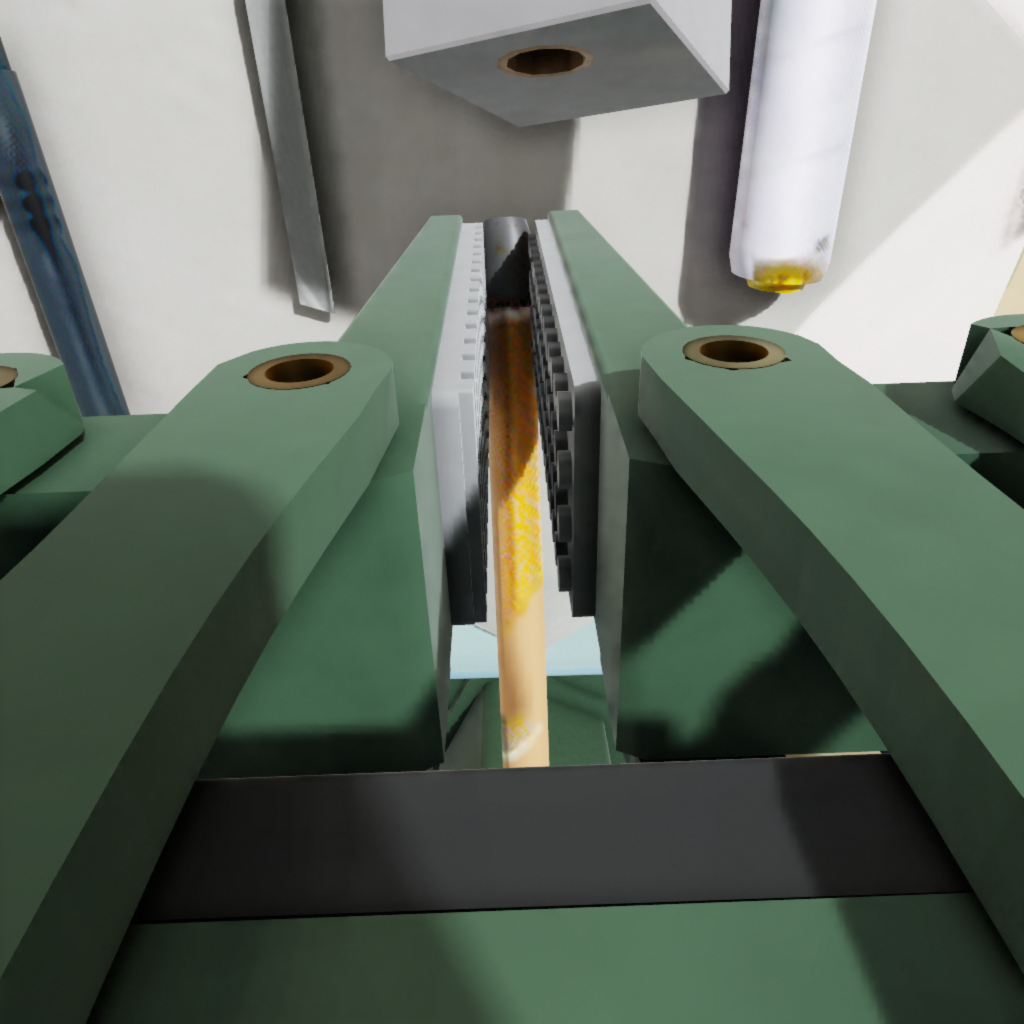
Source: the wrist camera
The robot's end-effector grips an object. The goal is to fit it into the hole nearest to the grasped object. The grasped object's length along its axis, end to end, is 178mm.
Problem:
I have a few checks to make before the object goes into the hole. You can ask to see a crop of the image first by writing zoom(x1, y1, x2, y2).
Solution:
zoom(320, 0, 750, 430)
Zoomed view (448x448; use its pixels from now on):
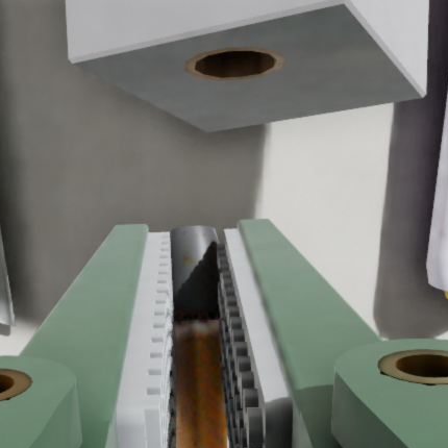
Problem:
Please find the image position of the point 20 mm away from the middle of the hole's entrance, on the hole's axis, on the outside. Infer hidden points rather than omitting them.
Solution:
(237, 218)
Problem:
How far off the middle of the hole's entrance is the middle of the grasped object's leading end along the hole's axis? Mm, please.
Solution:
20.9 mm
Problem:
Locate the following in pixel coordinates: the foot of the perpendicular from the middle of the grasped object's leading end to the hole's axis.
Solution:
(237, 225)
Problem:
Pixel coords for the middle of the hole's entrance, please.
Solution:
(235, 64)
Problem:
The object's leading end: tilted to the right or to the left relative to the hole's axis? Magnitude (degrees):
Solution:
left, 1 deg
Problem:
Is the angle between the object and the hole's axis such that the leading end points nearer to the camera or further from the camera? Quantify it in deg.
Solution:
further, 1 deg
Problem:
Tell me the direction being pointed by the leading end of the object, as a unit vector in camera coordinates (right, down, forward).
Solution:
[-0.04, -0.98, -0.19]
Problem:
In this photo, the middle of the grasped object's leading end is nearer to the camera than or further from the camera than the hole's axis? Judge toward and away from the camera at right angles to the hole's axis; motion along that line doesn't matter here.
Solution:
further
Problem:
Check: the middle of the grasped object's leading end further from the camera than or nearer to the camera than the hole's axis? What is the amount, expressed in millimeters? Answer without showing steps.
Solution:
further, 2.3 mm
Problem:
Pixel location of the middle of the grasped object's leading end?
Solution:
(192, 229)
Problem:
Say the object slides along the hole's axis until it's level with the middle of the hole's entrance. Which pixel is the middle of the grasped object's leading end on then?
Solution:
(188, 72)
